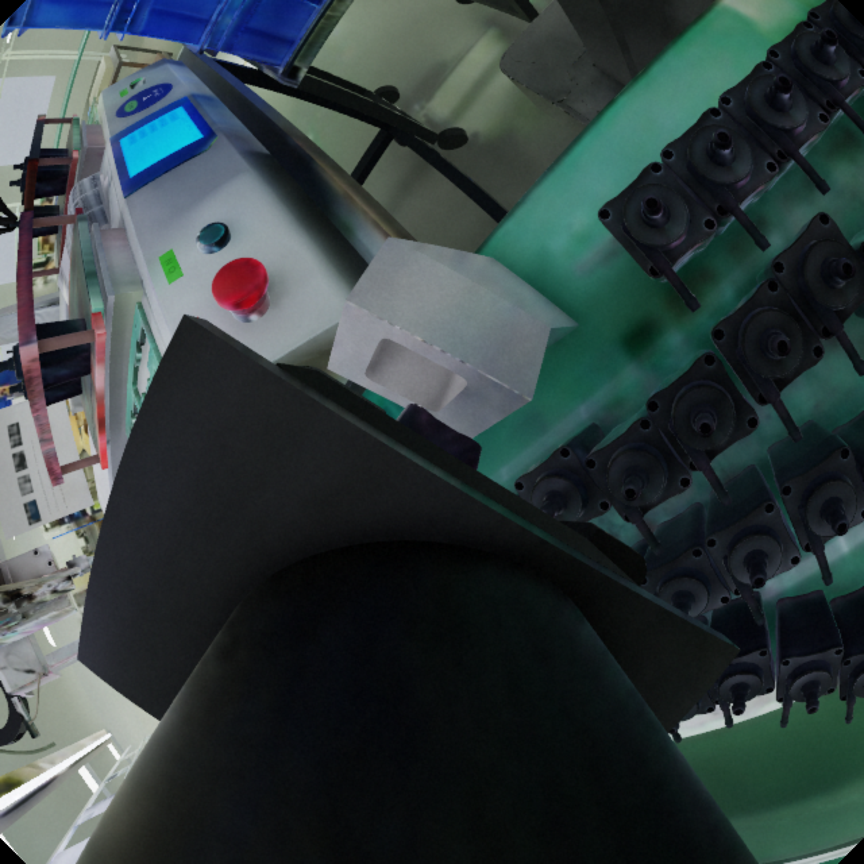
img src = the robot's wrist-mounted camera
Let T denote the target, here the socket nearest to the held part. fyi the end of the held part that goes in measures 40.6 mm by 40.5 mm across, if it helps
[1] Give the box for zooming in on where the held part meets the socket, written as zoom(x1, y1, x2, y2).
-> zoom(280, 280, 590, 590)
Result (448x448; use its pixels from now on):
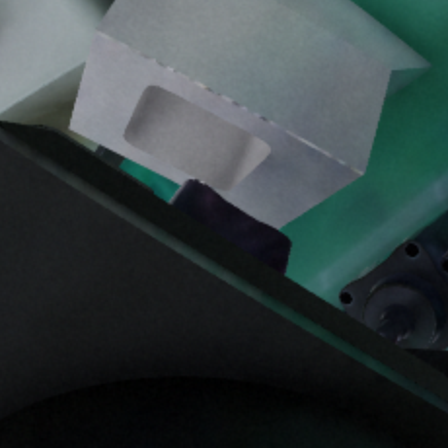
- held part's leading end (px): (215, 244)
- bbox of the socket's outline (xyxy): [120, 80, 276, 194]
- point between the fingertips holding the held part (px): (180, 325)
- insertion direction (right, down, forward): [0.34, -0.85, 0.40]
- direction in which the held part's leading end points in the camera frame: [0.29, -0.60, 0.75]
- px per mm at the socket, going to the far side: 1.5
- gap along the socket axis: 30 mm
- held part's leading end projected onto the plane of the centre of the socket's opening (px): (246, 166)
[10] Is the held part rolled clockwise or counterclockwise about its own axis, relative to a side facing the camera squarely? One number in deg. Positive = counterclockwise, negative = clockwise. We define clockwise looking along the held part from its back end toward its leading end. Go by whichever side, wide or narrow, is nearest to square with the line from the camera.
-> -9
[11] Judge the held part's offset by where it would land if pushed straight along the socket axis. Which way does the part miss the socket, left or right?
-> right
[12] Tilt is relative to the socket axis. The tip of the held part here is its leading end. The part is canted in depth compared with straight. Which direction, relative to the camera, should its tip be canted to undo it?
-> Toward the camera
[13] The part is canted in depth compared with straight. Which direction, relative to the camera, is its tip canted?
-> Away from the camera
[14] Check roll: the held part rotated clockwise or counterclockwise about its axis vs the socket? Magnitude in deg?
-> counterclockwise, 1°
